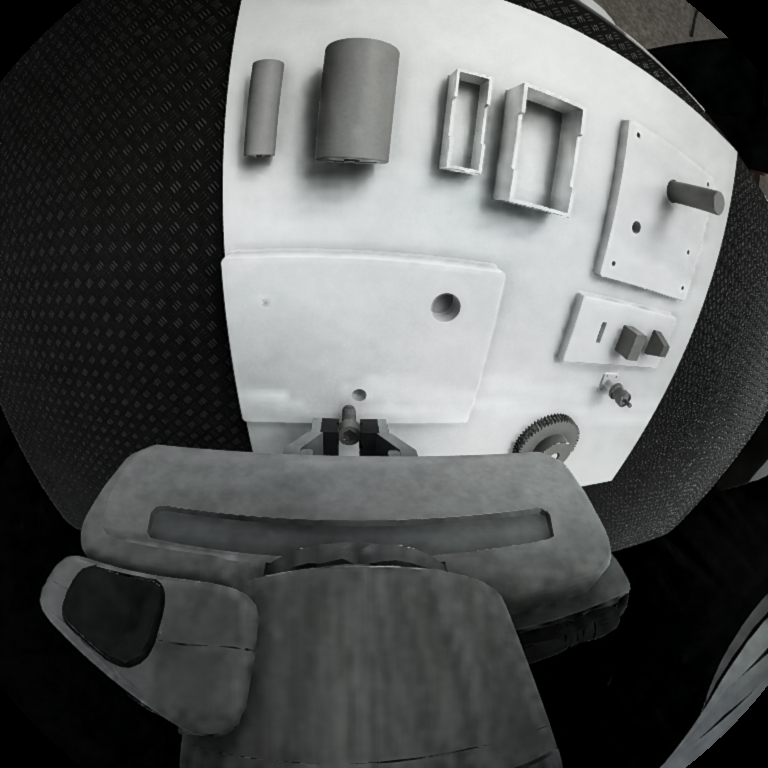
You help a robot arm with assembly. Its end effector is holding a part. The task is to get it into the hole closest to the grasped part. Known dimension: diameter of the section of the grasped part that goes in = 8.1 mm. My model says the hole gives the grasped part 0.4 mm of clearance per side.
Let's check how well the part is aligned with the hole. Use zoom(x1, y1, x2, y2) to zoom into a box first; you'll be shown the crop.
zoom(290, 370, 390, 470)
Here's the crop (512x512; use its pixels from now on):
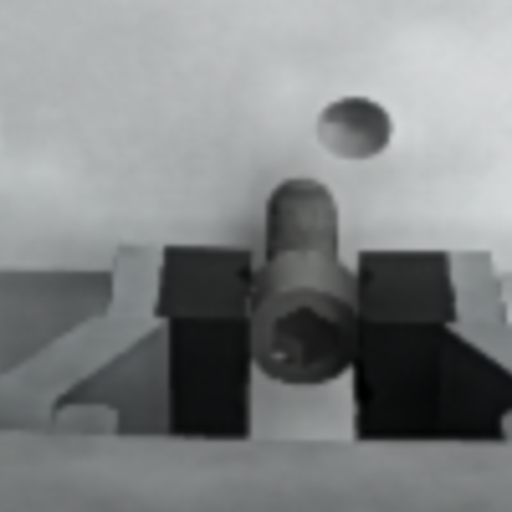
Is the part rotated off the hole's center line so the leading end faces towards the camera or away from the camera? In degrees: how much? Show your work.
Leading end at (302, 207)
20 mm back along its center line: (303, 296)
If it were straight, that would be at (306, 319)
The difference has a component of 21.2 px towards the camera
At about 6.79 px/mm, that's 21.2 / 6.79 = 3.1 mm
Its rear end leans asin(3.1 / 20) = 9° that way, so its leading end points away from the camera
So: Away, 9°
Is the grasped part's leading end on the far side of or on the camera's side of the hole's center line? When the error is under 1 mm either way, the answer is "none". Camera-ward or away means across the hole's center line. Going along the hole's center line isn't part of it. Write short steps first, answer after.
Leading end at (302, 207), hole at (353, 130)
Gap along the axis ≈ 2.4 mm
Pushed straight in, it lands at (301, 195)
Its miss has a component of 62.1 px away from the camera
Scale that way ≈ 6.71 px/mm
Offset = 62.1 / 6.71 = 9.3 mm
So: Far side
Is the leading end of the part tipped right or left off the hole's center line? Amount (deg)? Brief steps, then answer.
Leading end at (302, 207)
20 mm back along its center line: (303, 296)
If it were straight, that would be at (306, 319)
The difference has a component of 1.5 px left
At about 9.06 px/mm, that's 1.5 / 9.06 = 0.2 mm
Its rear end leans asin(0.2 / 20) = 1° that way, so its leading end points right
So: Right, 1°
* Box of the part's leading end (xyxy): [267, 177, 336, 237]
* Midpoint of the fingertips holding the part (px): (302, 296)
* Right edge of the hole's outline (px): (391, 128)
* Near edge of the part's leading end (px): (300, 177)
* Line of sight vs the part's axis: 29°
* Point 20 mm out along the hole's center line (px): (362, 237)
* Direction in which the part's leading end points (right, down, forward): [-0.10, -0.42, 0.90]
